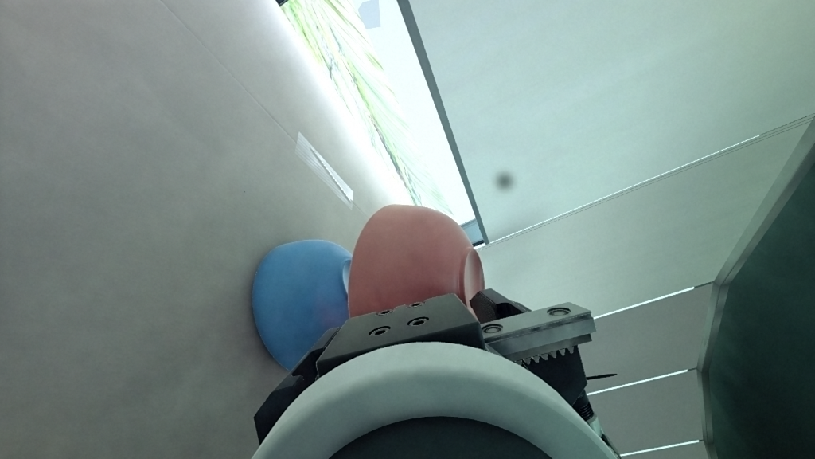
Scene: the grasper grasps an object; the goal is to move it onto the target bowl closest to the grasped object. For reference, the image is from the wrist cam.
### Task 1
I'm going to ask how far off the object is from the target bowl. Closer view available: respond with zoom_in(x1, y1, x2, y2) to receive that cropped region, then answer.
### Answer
zoom_in(240, 140, 530, 430)
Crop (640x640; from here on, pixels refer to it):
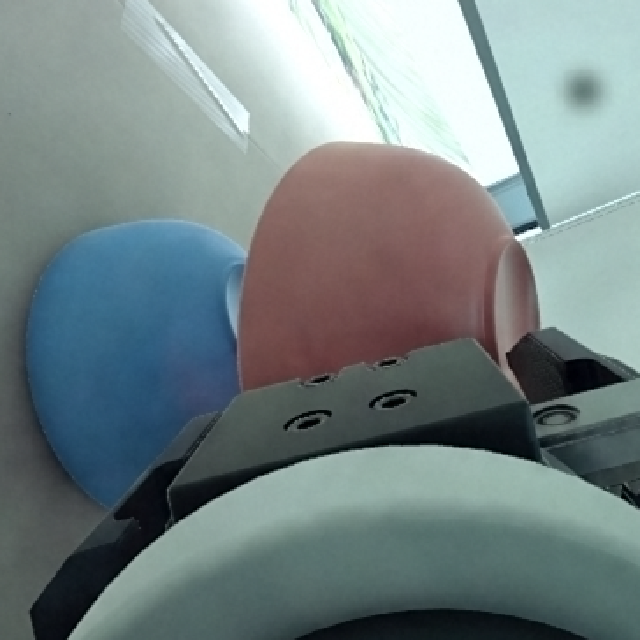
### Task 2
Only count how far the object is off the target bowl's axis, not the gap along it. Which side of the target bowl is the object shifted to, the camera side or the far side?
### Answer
The camera side, 27 mm.
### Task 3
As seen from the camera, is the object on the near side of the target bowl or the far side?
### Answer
near
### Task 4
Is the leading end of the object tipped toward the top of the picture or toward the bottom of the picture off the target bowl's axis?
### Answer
up
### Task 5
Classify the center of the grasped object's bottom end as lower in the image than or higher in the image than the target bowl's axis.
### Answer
lower
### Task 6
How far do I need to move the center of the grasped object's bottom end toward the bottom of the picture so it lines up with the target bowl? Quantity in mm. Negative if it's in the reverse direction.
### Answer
-16
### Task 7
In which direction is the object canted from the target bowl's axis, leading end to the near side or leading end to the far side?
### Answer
far side
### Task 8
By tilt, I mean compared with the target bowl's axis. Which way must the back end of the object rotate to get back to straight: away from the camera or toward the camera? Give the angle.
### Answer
Away from the camera, 16°
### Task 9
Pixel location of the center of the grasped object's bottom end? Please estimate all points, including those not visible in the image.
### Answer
(363, 319)
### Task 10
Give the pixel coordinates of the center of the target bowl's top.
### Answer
(260, 317)
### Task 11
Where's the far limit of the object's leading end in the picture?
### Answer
(435, 298)
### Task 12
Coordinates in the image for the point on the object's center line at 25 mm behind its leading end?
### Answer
(425, 319)
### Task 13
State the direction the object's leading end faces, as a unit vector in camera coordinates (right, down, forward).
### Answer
[-0.86, 0.11, 0.50]
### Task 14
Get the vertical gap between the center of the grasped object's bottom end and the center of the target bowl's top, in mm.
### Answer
53
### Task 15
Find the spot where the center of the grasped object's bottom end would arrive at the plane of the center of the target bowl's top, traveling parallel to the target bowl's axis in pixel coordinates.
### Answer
(242, 366)
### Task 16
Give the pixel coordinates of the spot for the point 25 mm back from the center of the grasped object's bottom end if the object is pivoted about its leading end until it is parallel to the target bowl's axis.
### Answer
(425, 295)
